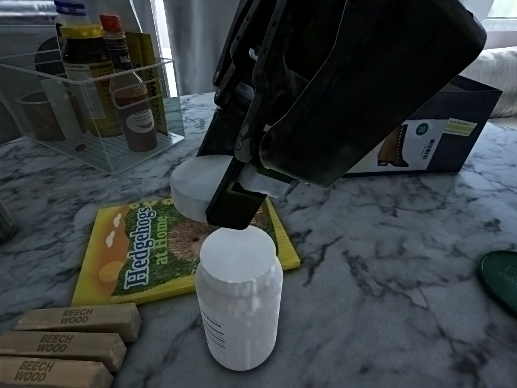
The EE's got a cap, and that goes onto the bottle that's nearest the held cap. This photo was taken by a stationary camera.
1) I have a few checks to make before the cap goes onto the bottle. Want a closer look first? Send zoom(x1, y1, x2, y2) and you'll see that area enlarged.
zoom(140, 140, 340, 340)
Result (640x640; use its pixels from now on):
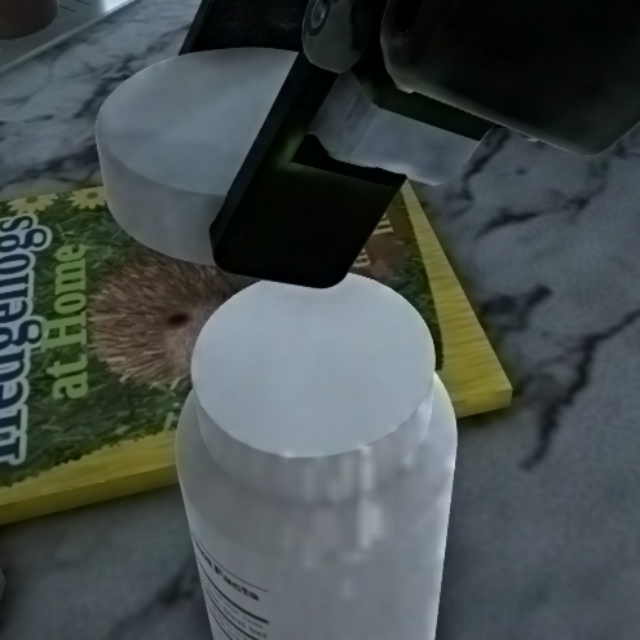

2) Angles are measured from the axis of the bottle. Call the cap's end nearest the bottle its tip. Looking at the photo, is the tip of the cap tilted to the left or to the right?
To the left.

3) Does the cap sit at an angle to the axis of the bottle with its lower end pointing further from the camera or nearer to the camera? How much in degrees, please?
1° nearer

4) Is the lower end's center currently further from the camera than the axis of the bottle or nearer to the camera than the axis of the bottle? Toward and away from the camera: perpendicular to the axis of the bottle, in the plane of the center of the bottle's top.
further

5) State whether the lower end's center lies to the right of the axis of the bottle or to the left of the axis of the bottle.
left

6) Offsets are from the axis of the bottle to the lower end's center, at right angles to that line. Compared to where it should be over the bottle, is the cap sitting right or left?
left

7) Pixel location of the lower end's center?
[246, 175]

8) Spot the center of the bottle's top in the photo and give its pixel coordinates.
[313, 352]

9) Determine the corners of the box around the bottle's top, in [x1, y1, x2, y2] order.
[190, 269, 432, 457]

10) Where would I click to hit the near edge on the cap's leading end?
[249, 267]

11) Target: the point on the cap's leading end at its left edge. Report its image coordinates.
[105, 181]

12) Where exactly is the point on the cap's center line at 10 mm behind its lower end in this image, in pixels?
[244, 126]

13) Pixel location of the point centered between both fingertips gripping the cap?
[239, 184]

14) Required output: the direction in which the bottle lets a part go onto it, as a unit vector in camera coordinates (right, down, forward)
[-0.01, 0.80, 0.60]

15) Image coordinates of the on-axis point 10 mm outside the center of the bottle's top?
[312, 311]

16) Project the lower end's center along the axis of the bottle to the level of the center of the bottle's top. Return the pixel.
[255, 268]

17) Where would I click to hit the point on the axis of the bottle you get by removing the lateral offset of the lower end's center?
[309, 256]
